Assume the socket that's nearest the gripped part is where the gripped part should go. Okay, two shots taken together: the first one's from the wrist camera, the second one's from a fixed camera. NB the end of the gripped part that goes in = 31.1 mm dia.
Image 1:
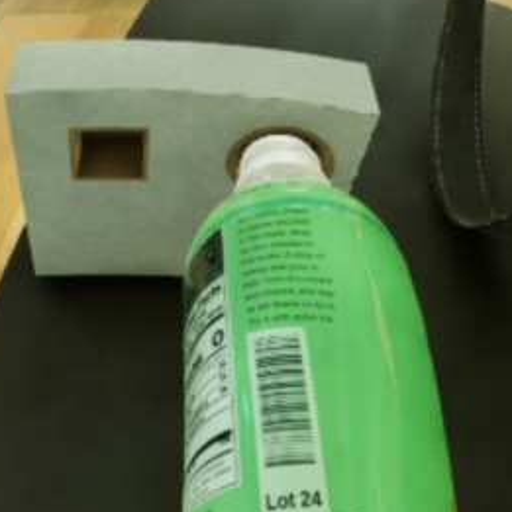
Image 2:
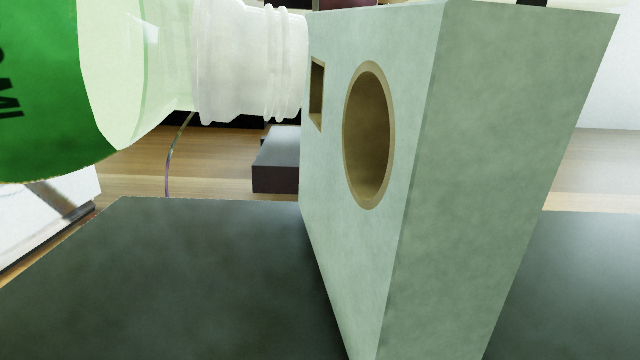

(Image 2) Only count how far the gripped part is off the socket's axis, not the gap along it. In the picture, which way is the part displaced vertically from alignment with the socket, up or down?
Up
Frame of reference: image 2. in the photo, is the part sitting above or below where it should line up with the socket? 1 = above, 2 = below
1
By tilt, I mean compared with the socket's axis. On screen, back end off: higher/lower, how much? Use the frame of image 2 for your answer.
Higher, 5°
